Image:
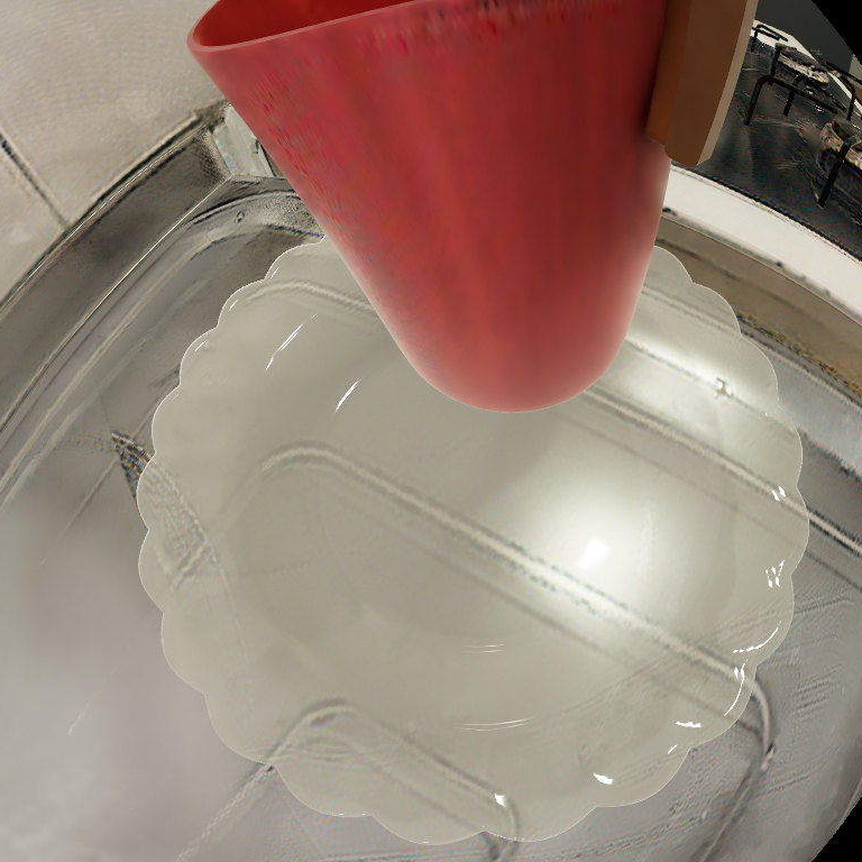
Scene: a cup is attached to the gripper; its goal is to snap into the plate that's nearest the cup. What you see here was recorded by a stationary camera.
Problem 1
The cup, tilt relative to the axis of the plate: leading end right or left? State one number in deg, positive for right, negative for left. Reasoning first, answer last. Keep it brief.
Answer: Leading end at (508, 302)
50 mm back along its center line: (487, 180)
If it were straight, that would be at (512, 160)
The difference has a component of 25.2 px left
At about 4.35 px/mm, that's 25.2 / 4.35 = 5.8 mm
Its rear end leans asin(5.8 / 50) = 7° that way, so its leading end points right
Final answer: 7

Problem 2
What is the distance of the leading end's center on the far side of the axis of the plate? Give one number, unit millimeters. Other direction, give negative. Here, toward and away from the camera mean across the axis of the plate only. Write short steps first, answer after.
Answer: Leading end at (508, 302), plate at (482, 428)
Gap along the axis ≈ 7.4 mm
Pushed straight in, it lands at (507, 318)
Its miss has a component of 112.1 px away from the camera
Scale that way ≈ 2.76 px/mm
Offset = 112.1 / 2.76 = 40.6 mm
Final answer: 40.6

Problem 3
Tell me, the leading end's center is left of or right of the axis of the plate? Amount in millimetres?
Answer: 4.8 mm right

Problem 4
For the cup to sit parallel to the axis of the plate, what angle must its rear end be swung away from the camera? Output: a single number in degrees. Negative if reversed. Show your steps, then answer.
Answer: Leading end at (508, 302)
50 mm back along its center line: (487, 180)
If it were straight, that would be at (512, 160)
The difference has a component of 17.3 px towards the camera
At about 2.14 px/mm, that's 17.3 / 2.14 = 8.1 mm
Its rear end leans asin(8.1 / 50) = 9° that way, so its leading end points away from the camera
Final answer: 9
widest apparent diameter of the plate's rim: 633 px
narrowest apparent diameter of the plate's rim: 605 px
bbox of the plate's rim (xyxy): [156, 208, 789, 817]
